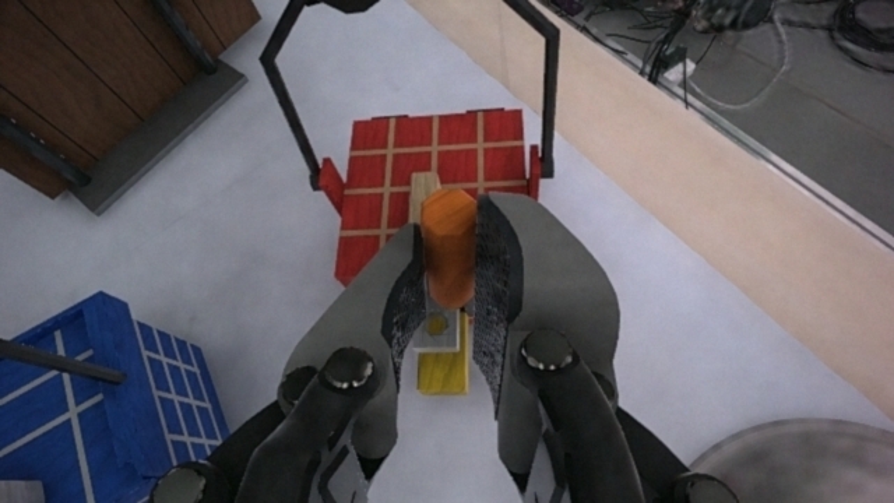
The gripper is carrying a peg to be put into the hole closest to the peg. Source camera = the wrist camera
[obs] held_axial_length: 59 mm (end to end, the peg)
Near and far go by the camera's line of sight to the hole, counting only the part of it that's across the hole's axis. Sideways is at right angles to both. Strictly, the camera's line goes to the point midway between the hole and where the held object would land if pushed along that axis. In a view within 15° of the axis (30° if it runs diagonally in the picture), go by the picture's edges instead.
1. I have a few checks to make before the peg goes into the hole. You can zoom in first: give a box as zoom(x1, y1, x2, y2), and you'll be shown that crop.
zoom(410, 240, 550, 380)
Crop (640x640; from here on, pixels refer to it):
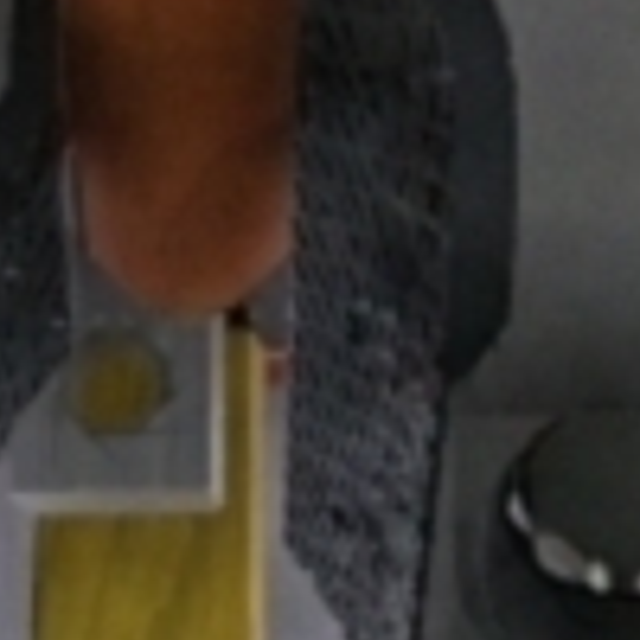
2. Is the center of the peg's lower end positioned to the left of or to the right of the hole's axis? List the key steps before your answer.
Lower end at (192, 304), hole at (112, 380)
Gap along the axis ≈ 16.6 mm
Pushed straight in, it lands at (217, 372)
Its miss has a component of 99.4 px right
Scale that way ≈ 12.69 px/mm
Offset = 99.4 / 12.69 = 7.8 mm
=> Right
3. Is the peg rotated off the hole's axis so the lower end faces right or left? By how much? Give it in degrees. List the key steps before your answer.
Lower end at (192, 304)
30 mm back along its center line: (185, 121)
If it were straight, that would be at (133, 146)
The difference has a component of 57.5 px right
At about 16.54 px/mm, that's 57.5 / 16.54 = 3.5 mm
Its back end leans asin(3.5 / 30) = 7° that way, so its lower end points left
=> 7 degrees left
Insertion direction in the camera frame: [0.13, 0.42, 0.90]
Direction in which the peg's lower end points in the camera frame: [0.02, 0.47, 0.88]
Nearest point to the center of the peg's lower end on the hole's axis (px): (77, 314)
